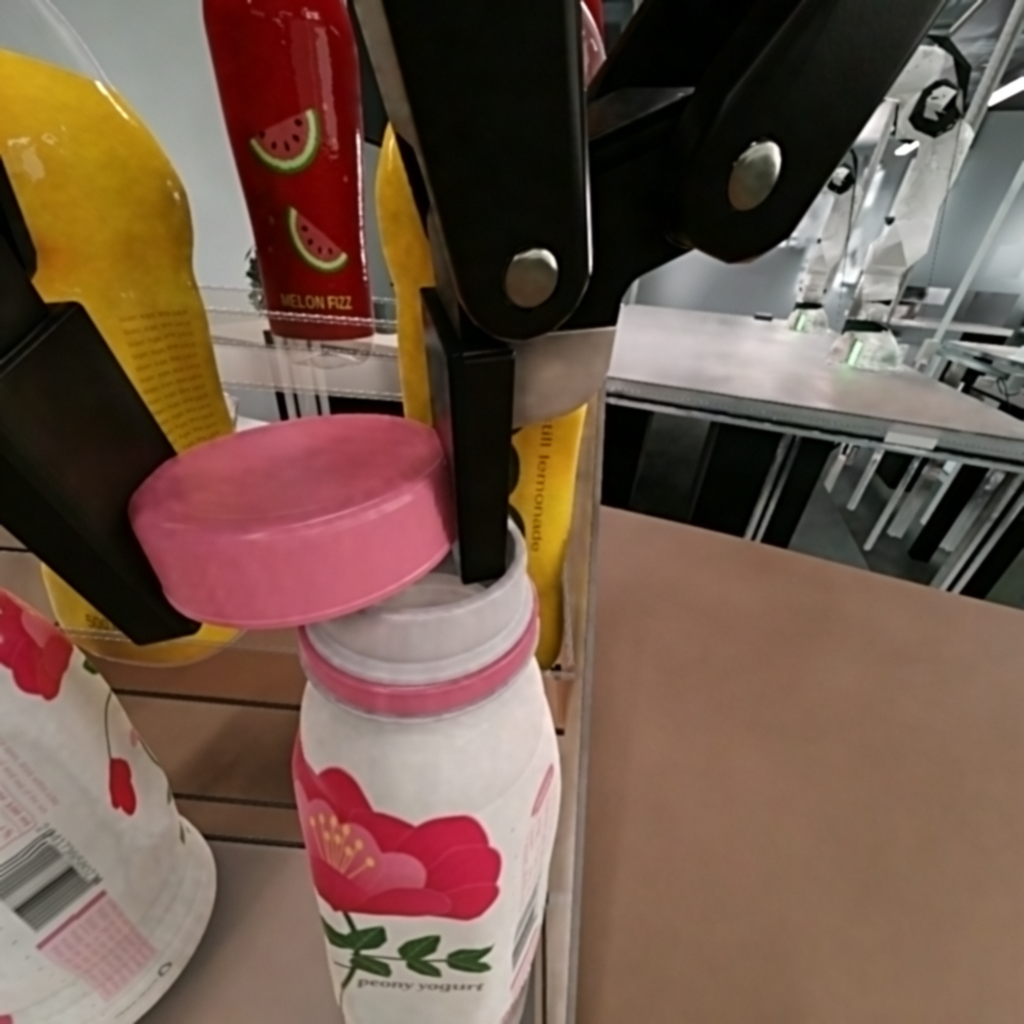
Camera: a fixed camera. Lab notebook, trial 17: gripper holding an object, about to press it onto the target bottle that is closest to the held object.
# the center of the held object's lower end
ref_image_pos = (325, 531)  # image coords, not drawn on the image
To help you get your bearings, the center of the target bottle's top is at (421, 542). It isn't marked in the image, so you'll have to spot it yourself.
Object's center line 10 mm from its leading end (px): (307, 470)
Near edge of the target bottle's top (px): (440, 615)
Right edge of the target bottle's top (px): (522, 530)
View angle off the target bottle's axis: 56°
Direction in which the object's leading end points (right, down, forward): [0.03, 0.87, 0.50]
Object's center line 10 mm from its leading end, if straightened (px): (314, 470)
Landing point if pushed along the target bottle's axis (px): (328, 552)
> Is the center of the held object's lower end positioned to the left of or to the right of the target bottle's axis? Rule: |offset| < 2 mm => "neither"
Left
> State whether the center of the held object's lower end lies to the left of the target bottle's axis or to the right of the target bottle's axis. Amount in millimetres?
Left, 14 mm
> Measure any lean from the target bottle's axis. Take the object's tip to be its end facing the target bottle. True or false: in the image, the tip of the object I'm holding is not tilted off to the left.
True
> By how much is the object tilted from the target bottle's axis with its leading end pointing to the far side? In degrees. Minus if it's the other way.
-2
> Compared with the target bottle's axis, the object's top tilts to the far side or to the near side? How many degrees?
Far side, 2°
